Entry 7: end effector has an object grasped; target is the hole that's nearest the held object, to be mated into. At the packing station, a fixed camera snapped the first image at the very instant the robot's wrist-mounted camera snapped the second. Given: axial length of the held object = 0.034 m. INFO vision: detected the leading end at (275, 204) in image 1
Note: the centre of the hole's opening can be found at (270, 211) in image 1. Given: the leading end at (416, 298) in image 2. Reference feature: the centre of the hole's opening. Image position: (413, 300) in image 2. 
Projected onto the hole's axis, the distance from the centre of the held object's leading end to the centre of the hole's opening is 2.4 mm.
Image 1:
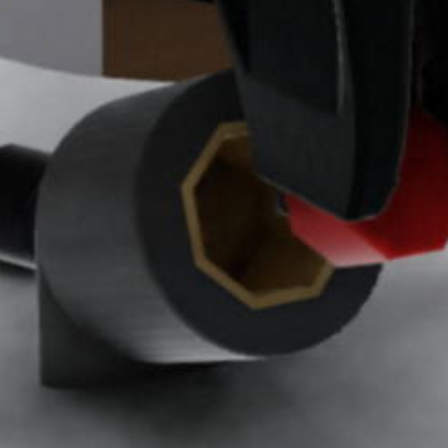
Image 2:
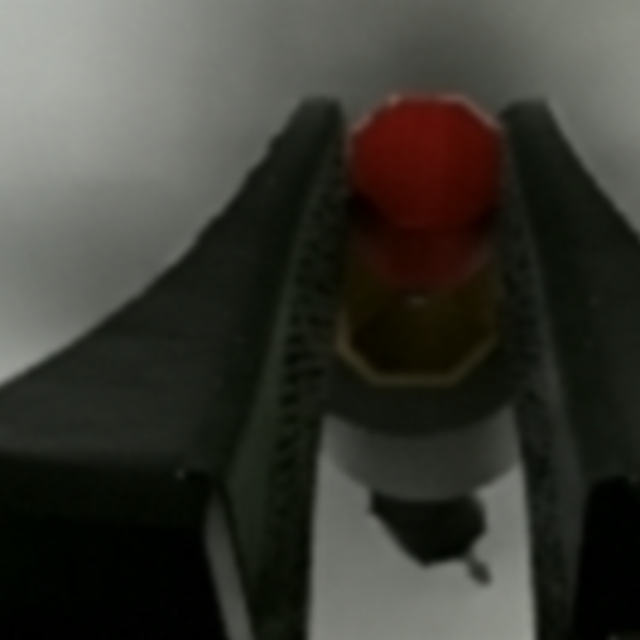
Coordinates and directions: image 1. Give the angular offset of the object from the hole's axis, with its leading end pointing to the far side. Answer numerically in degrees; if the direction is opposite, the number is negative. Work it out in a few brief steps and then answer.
If it were straight, the object would be seen about 32° from end-on
It's seen about 26° from end-on
Its tail end leans 32 - 26 = 6° to the near side, so its leading end points to the far side
Answer: +6

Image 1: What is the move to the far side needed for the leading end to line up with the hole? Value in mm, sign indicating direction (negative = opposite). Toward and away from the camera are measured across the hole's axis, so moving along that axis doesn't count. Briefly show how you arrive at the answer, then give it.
Image 1: leading end at (275, 204), hole at (270, 211)
Image 2: leading end at (416, 298), hole at (413, 300)
Let g be the gap along the axis, d the offset away from image 1's camera, and s the offset downward in image 1
s ≈ -0.8 mm
In image 1 it looks 0.9 mm out along the axis: 0.52 g + 0.85 d = 0.9
In image 2 it looks 0.3 mm across the axis (right is positive): -0.99 d + 0.15 s = 0.3
Solving: g = 2.4 mm, d = -0.4 mm
Answer: +0.4
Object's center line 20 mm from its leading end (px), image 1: (348, 191)
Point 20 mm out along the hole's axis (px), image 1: (356, 198)
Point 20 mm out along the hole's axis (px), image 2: (403, 226)
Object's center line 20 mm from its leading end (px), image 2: (423, 223)
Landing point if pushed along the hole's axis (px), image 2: (417, 305)
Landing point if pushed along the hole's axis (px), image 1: (266, 205)
